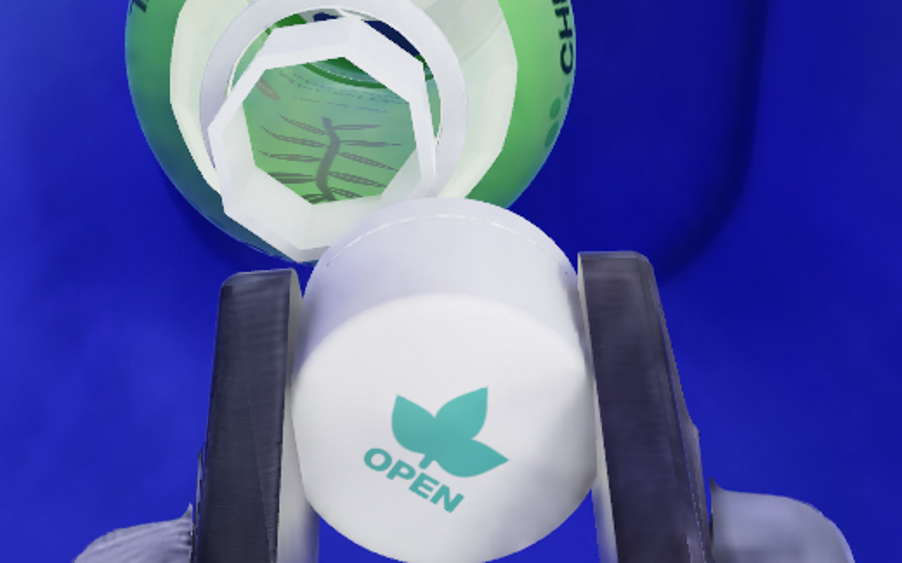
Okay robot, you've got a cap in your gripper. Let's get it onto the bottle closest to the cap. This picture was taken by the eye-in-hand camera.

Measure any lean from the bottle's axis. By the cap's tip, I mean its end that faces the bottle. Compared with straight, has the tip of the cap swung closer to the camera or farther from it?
closer

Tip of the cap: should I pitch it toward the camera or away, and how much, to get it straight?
Away, 7.5°

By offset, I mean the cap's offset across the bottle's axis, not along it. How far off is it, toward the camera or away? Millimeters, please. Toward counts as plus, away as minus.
-14.7 mm

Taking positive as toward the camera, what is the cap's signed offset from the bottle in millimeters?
-14.7 mm
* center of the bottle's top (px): [321, 155]
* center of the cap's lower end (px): [442, 326]
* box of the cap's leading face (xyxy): [301, 195, 587, 446]
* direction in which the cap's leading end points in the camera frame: [0.06, -0.43, 0.90]
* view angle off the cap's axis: 29.6°
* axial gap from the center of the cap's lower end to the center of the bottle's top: 8.7 mm
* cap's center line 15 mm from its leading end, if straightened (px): [444, 386]
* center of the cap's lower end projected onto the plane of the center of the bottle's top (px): [442, 296]
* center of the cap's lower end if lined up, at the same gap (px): [314, 177]
